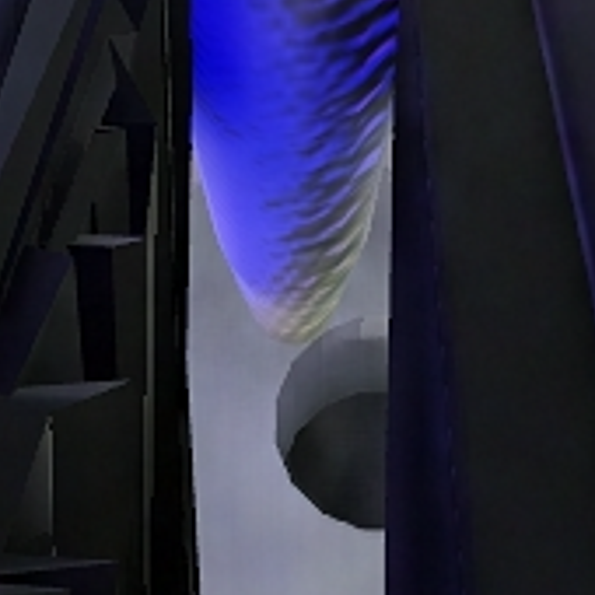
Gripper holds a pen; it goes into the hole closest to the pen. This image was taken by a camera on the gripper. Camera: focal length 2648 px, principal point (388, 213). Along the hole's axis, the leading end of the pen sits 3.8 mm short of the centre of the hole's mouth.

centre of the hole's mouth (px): (384, 421)
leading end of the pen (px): (293, 311)
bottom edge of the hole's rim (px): (384, 532)
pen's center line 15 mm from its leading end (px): (292, 158)
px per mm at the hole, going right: 24.3
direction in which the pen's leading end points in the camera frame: [-0.03, 0.39, 0.92]
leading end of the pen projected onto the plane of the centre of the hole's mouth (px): (295, 333)

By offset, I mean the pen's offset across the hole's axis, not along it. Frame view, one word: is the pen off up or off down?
up

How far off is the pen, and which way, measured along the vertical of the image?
3.7 mm toward the top

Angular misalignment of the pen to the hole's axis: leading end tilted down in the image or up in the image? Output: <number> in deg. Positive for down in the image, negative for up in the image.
8
